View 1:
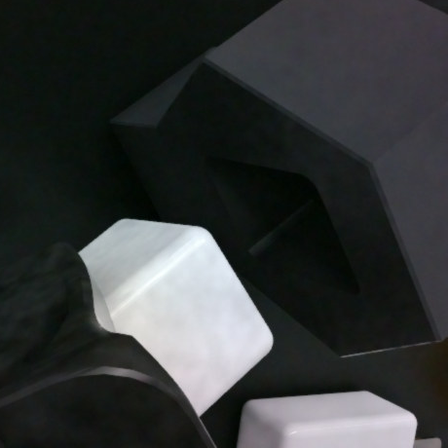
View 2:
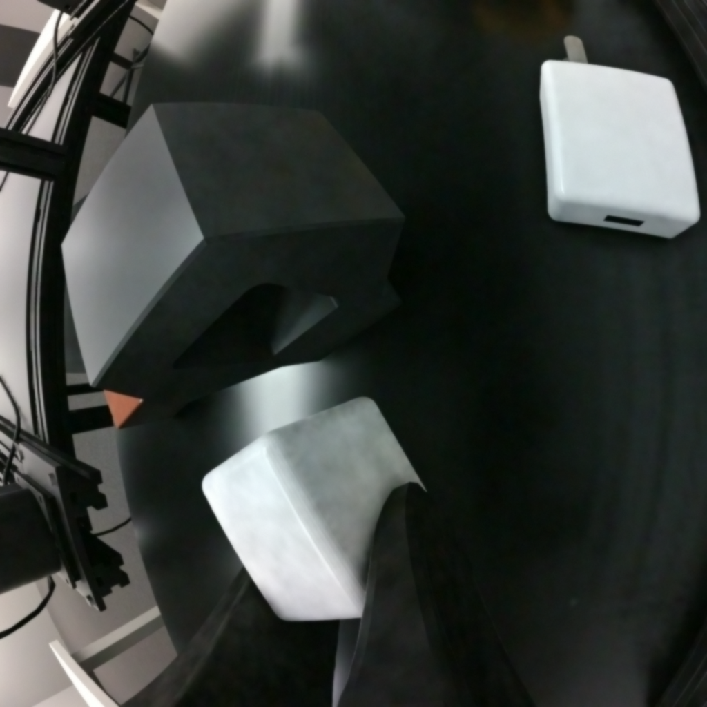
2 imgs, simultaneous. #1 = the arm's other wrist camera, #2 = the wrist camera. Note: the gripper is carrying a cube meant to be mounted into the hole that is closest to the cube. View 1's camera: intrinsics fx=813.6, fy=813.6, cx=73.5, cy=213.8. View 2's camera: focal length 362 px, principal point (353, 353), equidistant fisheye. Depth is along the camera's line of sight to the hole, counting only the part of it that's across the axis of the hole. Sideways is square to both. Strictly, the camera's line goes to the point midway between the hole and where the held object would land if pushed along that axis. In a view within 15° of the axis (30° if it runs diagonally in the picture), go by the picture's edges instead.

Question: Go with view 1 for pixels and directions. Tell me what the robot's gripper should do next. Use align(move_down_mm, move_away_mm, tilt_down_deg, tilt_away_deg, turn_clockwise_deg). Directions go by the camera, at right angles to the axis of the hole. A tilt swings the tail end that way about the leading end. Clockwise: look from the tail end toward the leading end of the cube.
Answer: align(2.0, 5.6, -1, 1, 9)

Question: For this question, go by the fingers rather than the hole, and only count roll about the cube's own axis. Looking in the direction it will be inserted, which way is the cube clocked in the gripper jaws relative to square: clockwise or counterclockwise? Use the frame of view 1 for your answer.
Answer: Counterclockwise
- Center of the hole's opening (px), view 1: (277, 222)
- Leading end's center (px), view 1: (198, 273)
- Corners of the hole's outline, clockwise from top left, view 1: (200, 153), (311, 176), (364, 299), (250, 257)
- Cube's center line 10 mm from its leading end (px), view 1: (160, 306)
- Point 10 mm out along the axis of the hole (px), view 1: (242, 251)
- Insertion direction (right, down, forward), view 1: [0.77, -0.58, 0.26]
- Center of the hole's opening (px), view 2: (263, 331)
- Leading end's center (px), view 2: (285, 434)
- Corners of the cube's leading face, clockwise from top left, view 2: (194, 479), (264, 429), (370, 390), (297, 437)
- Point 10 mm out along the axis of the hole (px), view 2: (283, 370)
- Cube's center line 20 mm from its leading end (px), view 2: (333, 519)
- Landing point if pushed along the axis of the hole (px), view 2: (238, 343)
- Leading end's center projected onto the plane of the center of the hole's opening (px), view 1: (280, 206)

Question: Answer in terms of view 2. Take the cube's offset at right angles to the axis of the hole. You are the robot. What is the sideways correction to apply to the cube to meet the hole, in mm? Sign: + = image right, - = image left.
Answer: +6.0 mm

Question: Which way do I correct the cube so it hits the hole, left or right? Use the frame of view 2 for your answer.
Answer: right
